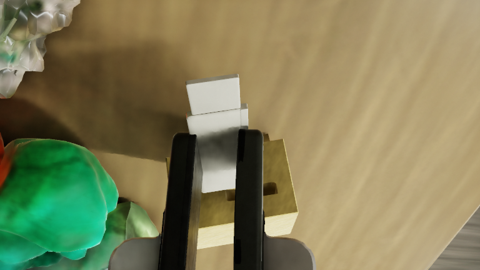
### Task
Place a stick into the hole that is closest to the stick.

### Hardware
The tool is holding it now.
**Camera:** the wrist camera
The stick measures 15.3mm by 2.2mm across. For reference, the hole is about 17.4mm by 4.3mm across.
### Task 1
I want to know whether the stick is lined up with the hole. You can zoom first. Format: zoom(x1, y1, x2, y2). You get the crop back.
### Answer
zoom(130, 60, 300, 230)
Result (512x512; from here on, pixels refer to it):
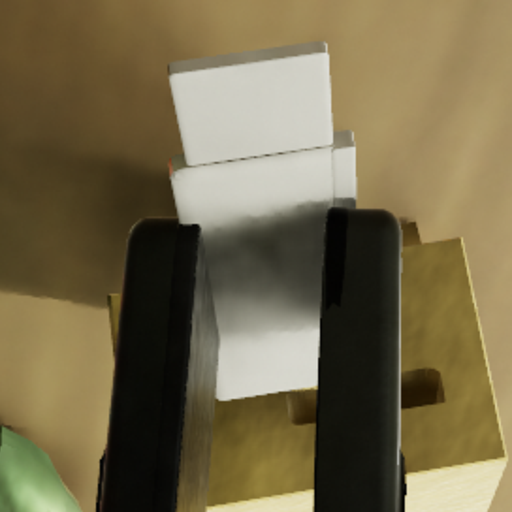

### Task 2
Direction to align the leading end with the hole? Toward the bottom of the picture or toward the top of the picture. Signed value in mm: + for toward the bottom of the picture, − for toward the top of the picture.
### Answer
0.0

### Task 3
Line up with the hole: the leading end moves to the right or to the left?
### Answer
Right

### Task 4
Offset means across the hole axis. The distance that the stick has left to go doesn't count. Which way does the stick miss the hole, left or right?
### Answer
left

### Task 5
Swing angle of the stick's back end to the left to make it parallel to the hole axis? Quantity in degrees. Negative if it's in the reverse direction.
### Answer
+1

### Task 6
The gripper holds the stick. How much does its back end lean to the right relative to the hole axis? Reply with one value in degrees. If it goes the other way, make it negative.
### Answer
+1

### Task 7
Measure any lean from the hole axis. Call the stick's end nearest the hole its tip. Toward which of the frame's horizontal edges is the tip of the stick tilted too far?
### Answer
Toward the bottom edge

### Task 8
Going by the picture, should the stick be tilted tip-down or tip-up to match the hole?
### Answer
tip-up

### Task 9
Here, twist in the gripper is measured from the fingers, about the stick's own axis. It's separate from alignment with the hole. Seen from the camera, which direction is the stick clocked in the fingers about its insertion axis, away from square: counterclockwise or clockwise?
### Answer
counterclockwise

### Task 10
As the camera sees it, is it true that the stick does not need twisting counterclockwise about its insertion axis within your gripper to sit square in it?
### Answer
Yes

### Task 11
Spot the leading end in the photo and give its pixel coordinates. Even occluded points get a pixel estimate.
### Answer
(285, 384)

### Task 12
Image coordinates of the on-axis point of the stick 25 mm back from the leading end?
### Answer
(272, 266)

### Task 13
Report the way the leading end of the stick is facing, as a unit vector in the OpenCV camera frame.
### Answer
[0.02, 0.53, 0.85]

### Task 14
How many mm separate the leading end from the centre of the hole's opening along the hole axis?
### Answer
Hard to tell from nearly end-on: roughly 0 to 14 mm. A side view would settle it.

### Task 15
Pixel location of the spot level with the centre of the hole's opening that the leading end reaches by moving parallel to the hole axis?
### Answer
(289, 397)

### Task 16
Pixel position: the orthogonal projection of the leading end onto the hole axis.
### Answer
(364, 383)
